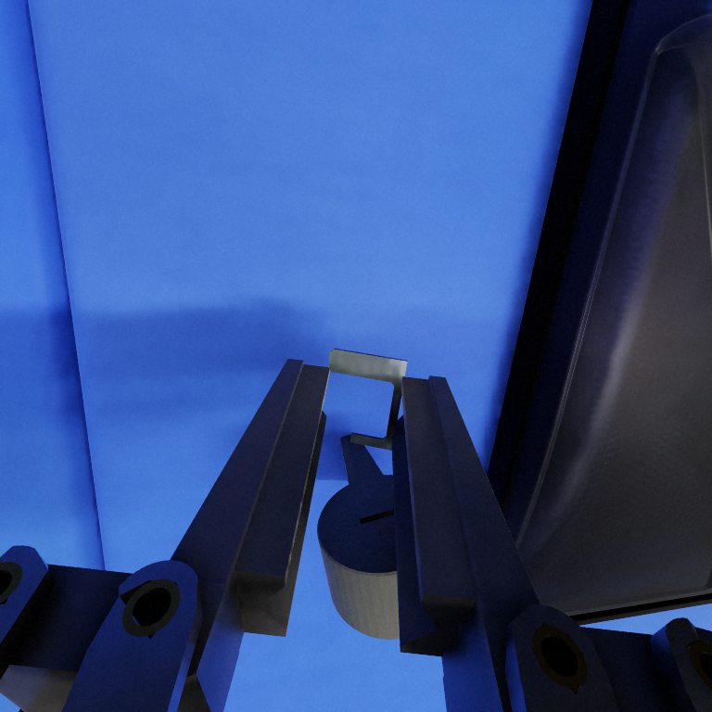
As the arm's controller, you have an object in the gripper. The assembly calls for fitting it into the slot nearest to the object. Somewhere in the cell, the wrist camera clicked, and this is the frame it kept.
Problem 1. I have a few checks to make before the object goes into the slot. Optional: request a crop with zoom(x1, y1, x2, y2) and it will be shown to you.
zoom(270, 320, 500, 550)
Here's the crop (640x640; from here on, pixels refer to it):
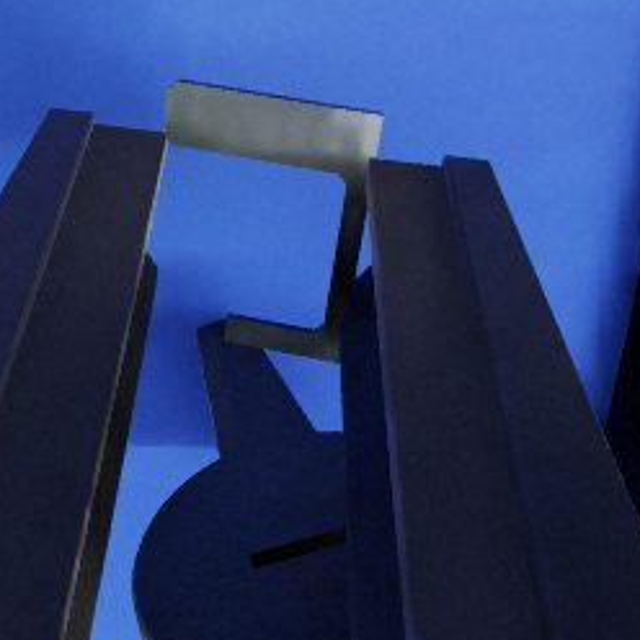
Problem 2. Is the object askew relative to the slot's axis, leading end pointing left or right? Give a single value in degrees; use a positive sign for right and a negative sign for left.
-15
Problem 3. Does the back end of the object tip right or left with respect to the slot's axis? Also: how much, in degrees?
15° right
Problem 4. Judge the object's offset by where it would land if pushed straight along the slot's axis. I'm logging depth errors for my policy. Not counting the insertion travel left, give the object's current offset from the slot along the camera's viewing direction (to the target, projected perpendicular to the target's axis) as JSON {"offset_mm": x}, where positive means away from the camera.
{"offset_mm": 2}
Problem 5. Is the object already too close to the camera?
No
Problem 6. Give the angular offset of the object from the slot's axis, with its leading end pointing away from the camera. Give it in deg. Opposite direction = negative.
3
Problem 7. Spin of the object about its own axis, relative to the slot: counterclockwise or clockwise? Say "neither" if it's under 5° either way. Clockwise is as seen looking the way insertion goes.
clockwise
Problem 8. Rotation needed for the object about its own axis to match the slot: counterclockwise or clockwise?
counterclockwise
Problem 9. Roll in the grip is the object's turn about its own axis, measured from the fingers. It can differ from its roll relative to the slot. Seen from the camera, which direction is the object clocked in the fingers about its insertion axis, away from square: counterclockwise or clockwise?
clockwise
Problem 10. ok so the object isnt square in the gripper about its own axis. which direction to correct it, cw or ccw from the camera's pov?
ccw
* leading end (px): (282, 349)
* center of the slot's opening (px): (310, 544)
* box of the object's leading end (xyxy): [224, 335, 341, 364]
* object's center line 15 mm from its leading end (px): (300, 228)
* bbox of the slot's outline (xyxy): [248, 520, 372, 569]
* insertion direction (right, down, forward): [0.15, 0.94, 0.30]
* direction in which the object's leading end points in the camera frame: [-0.11, 0.94, 0.33]
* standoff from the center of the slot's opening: 25 mm
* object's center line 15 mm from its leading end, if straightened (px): (263, 226)
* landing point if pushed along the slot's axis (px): (310, 534)
